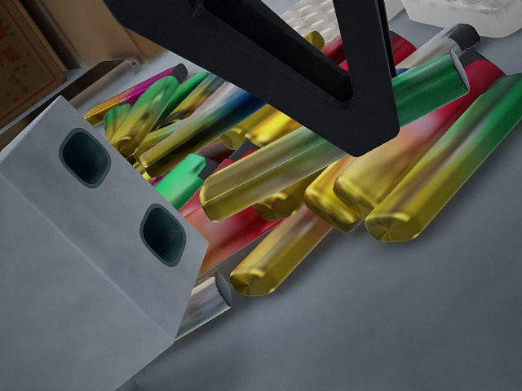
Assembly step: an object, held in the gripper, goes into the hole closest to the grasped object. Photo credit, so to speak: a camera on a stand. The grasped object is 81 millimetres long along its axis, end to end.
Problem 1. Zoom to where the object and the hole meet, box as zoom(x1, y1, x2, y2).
zoom(90, 10, 380, 300)
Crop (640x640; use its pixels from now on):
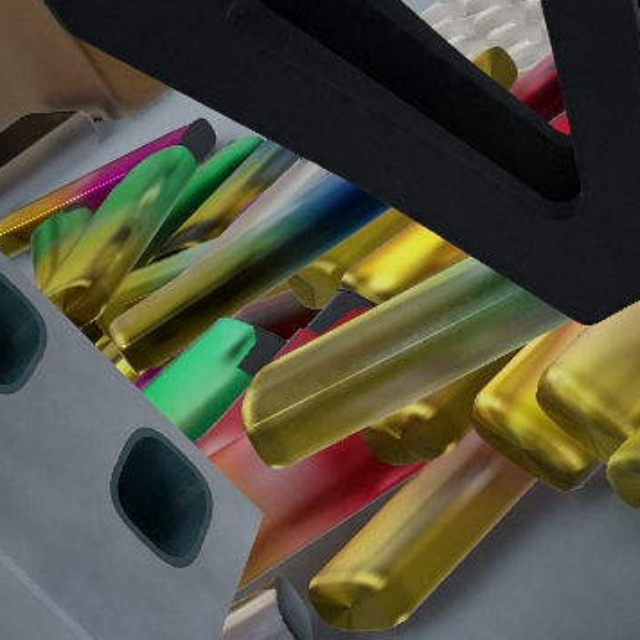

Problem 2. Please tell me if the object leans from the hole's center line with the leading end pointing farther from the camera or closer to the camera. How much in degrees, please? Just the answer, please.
Closer, 3.5 deg

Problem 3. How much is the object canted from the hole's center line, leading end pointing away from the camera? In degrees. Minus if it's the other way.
-3.5

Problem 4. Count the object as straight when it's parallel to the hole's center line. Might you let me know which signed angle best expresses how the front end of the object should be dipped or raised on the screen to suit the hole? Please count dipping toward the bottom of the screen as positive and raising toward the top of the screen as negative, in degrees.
+12.0°

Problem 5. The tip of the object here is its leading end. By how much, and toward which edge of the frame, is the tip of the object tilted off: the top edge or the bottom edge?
12.0° toward the top edge

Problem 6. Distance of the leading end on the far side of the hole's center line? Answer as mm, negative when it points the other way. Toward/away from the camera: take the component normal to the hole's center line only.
6

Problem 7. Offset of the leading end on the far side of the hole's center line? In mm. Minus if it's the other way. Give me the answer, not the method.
6
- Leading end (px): (261, 423)
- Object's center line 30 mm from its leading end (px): (459, 319)
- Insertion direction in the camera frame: [-0.72, 0.60, 0.34]
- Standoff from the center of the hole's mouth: 15 mm
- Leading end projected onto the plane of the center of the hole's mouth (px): (183, 489)
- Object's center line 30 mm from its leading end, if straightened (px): (429, 281)
